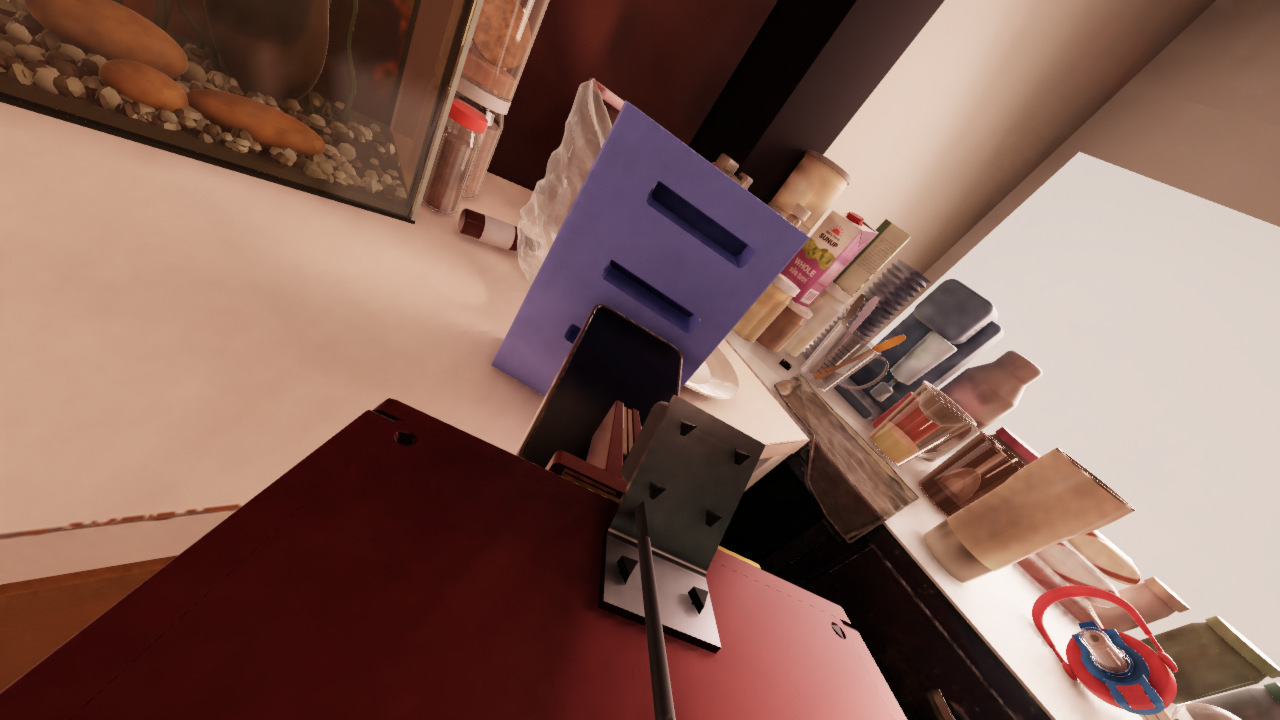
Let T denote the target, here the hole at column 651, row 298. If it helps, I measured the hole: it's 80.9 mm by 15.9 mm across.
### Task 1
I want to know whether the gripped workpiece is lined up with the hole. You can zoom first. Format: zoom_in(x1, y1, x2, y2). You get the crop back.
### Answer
zoom_in(530, 230, 760, 460)
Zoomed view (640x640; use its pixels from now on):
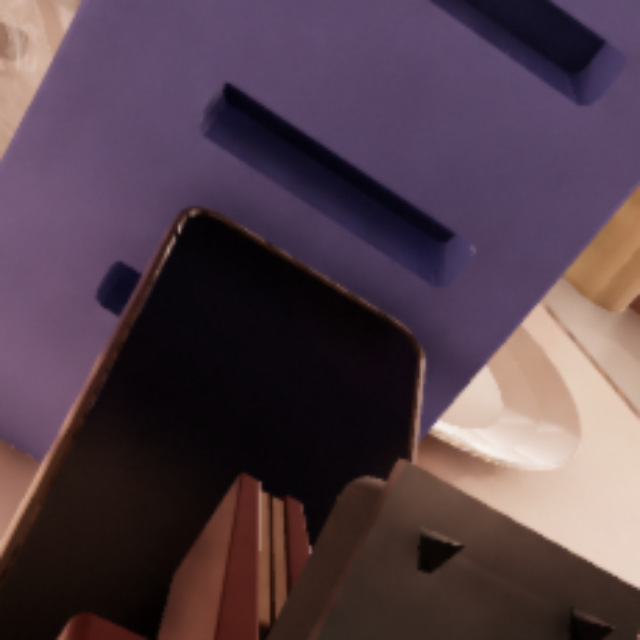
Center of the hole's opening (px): (337, 189)
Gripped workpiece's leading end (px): (302, 278)
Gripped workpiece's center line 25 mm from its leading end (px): (288, 329)
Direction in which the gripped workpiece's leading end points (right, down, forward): [0.14, -0.56, 0.82]
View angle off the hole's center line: 20.1 degrees
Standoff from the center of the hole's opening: 13 mm
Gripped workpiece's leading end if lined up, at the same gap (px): (332, 206)
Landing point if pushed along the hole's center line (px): (308, 259)
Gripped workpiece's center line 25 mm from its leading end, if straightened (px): (289, 320)
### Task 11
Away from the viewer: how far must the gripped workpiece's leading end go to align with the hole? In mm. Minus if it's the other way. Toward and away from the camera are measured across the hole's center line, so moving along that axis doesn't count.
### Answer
-22
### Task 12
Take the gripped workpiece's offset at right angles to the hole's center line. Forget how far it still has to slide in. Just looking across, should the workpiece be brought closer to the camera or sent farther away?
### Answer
closer
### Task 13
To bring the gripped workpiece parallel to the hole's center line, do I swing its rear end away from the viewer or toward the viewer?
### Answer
Toward
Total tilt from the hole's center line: 6.1 degrees
